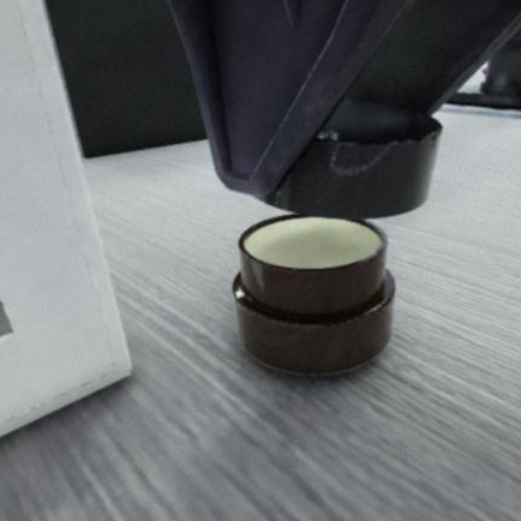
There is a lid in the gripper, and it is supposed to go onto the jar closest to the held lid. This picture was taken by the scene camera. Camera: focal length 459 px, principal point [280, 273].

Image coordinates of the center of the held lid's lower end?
[334, 182]

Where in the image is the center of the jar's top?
[312, 237]

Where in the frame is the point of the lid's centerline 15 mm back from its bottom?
[340, 119]

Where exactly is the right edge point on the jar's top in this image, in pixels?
[387, 236]

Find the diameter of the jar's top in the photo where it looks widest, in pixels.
149 px

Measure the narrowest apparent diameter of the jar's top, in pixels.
59 px

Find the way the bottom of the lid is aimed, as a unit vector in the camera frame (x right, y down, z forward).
[-0.04, 0.86, 0.51]

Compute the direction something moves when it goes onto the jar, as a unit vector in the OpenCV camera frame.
[0.05, 0.89, 0.46]

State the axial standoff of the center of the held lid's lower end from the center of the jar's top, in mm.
16 mm

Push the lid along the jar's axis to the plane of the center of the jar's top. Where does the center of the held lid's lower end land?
[333, 243]

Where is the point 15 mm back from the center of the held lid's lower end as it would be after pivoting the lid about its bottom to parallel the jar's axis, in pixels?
[334, 119]

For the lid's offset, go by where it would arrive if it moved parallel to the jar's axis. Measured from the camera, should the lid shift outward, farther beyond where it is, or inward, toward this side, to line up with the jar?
Outward

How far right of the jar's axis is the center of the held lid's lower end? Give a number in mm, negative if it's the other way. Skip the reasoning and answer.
6

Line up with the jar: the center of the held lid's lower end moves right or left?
Left

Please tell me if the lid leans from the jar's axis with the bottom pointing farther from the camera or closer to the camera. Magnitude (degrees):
Farther, 2°
